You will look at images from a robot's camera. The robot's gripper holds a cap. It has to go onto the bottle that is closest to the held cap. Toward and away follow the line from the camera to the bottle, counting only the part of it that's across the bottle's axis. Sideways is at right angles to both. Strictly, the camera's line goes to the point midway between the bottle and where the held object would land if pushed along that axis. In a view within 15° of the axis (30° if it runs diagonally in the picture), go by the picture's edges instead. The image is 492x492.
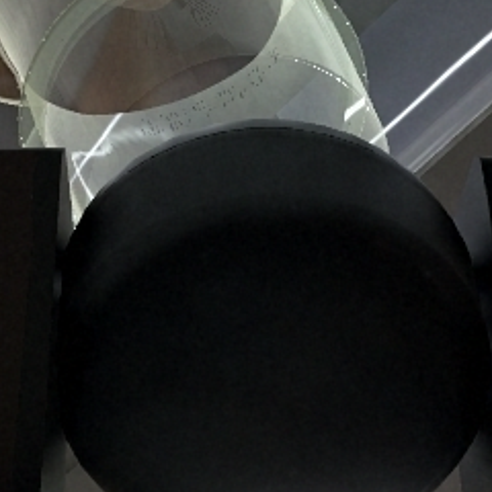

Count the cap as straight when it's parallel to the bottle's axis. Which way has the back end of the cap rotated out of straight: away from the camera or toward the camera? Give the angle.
Toward the camera, 7°
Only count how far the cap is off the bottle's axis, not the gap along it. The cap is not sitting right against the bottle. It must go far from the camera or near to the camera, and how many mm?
Near to the camera, by 8.1 mm.
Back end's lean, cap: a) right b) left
b
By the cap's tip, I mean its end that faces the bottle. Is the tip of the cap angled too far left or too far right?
Too far right
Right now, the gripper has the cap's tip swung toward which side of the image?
Right
